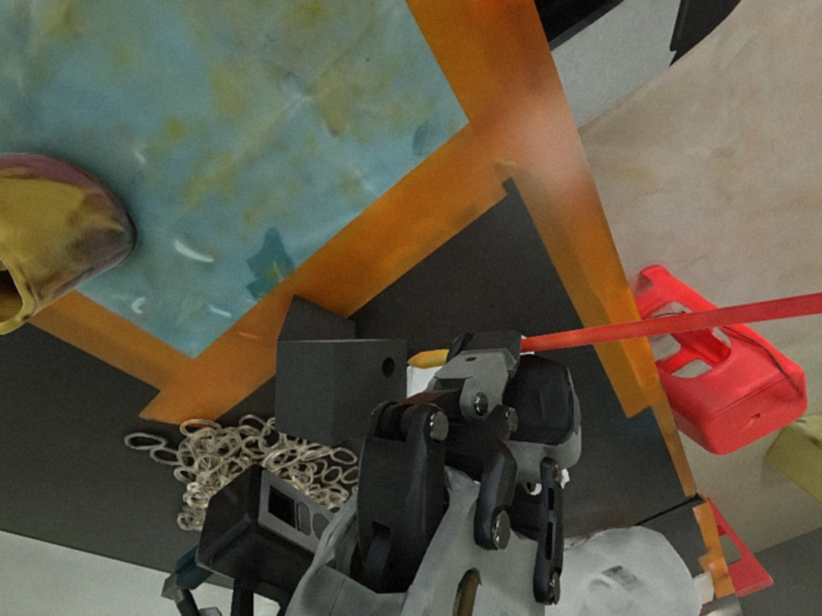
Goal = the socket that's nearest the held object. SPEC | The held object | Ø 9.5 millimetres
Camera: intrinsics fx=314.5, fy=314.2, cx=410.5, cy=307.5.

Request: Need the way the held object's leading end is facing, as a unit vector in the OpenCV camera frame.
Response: [-0.79, 0.21, 0.57]
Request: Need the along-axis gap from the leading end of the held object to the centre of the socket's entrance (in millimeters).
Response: 6 mm
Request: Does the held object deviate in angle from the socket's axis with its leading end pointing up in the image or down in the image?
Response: Down
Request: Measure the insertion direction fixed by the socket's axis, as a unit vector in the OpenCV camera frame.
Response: [-0.82, 0.05, 0.57]
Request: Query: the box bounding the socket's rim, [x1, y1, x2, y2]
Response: [382, 357, 394, 377]
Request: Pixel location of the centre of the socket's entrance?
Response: (388, 367)
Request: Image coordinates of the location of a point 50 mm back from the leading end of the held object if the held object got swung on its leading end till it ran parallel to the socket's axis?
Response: (489, 367)
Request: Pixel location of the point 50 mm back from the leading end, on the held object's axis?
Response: (486, 351)
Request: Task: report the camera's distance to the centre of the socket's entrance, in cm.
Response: 18.3 cm
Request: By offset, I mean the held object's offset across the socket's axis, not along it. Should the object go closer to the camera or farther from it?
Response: Closer
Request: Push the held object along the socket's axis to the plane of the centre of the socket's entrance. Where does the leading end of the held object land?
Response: (398, 362)
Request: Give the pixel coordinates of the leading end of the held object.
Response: (406, 362)
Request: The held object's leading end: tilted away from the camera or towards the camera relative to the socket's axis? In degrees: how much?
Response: Away, 3°
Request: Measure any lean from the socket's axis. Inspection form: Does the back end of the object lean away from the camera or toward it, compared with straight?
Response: The back end leans 3° toward the camera.
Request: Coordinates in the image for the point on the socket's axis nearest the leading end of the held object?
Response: (396, 367)
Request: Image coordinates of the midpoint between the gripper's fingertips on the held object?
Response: (502, 341)
